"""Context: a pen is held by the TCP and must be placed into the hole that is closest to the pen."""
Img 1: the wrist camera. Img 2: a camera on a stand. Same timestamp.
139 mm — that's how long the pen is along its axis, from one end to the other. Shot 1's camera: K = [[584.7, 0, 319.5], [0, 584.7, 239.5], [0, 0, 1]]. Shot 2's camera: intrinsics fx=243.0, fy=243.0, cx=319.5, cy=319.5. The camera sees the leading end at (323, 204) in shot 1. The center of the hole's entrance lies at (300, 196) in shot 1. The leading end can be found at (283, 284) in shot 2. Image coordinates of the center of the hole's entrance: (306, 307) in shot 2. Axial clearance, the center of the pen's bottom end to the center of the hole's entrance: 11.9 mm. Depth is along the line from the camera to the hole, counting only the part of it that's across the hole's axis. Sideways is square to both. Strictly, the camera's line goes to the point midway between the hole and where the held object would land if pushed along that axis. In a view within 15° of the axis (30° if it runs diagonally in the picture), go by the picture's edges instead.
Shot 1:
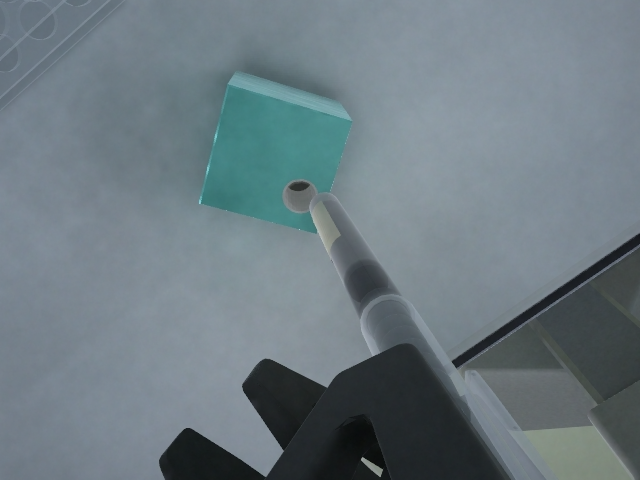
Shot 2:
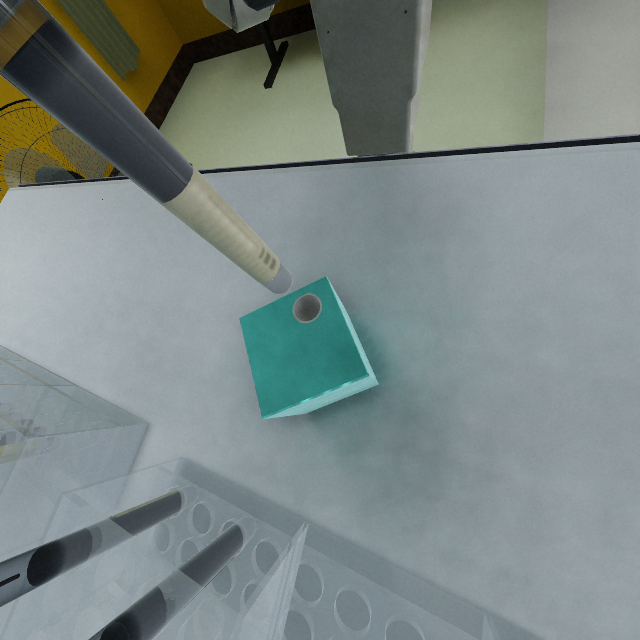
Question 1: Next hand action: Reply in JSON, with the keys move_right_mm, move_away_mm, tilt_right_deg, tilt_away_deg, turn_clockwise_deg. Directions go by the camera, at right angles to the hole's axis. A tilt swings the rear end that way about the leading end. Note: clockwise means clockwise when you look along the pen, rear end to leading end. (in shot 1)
{"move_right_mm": -6.7, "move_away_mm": -0.5, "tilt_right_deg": -5, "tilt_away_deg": 1, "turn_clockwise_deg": 0}
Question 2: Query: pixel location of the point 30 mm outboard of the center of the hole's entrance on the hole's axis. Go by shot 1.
(304, 226)
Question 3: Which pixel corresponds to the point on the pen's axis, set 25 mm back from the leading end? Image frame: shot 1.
(336, 228)
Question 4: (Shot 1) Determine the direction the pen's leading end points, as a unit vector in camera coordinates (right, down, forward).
[-0.15, -0.33, 0.93]
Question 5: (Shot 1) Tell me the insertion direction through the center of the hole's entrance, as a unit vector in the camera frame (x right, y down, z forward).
[-0.07, -0.37, 0.93]
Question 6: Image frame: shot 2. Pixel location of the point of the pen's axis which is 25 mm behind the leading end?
(236, 240)
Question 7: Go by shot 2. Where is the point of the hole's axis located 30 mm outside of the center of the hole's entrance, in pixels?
(269, 269)
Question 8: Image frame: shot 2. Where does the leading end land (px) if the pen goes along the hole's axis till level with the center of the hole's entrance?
(296, 297)
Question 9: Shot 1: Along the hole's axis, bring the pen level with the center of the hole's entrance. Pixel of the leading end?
(320, 193)
